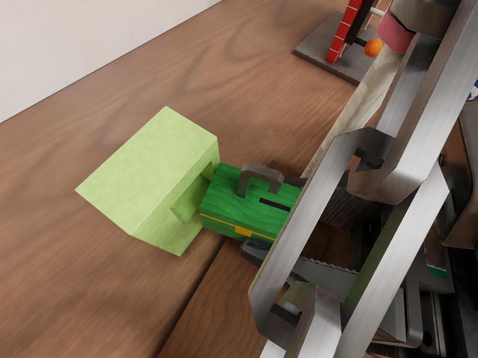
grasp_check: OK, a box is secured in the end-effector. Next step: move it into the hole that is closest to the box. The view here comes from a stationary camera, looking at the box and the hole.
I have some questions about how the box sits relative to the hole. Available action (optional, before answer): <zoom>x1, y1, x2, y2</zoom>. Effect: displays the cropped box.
<zoom>130, 120, 310, 300</zoom>
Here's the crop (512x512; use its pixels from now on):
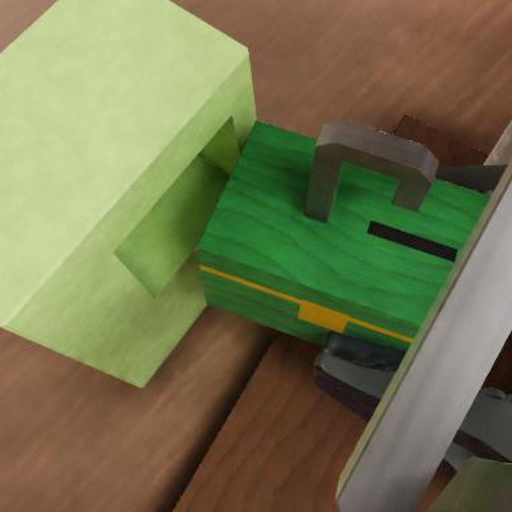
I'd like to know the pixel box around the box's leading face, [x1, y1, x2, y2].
[195, 119, 255, 304]
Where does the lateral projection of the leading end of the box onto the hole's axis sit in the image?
(215, 231)
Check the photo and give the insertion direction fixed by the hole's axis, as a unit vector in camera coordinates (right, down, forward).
[-0.82, -0.53, 0.22]
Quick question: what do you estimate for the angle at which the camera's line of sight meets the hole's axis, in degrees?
71°
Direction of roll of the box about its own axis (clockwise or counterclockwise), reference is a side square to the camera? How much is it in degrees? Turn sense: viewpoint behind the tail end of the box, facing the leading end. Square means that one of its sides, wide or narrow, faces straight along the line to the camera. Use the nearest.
clockwise, 24°
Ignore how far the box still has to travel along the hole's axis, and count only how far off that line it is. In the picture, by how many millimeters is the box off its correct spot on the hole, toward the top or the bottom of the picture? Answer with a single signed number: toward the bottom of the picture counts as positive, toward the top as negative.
-4.5 mm
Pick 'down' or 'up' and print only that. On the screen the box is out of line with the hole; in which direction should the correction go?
down
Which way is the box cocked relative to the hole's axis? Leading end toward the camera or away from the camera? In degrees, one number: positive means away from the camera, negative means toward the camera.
-5
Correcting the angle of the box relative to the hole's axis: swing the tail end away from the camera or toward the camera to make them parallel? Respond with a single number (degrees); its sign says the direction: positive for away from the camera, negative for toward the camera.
-5
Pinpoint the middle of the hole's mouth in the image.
(190, 213)
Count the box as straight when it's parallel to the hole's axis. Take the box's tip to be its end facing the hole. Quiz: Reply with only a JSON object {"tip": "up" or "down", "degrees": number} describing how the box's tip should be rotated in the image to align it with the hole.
{"tip": "up", "degrees": 15}
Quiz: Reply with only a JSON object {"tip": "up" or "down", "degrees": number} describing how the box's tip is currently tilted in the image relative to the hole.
{"tip": "down", "degrees": 15}
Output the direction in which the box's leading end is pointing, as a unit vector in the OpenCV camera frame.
[-0.95, -0.31, 0.09]
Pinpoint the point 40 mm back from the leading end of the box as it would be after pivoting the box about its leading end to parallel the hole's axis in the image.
(379, 318)
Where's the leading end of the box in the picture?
(229, 216)
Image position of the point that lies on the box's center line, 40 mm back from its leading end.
(399, 274)
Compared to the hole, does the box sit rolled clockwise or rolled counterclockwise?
clockwise
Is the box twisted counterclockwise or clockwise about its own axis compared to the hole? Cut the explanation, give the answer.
clockwise
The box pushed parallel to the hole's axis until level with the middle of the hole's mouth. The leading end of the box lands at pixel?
(204, 198)
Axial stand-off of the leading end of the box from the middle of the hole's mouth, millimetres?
7.2 mm
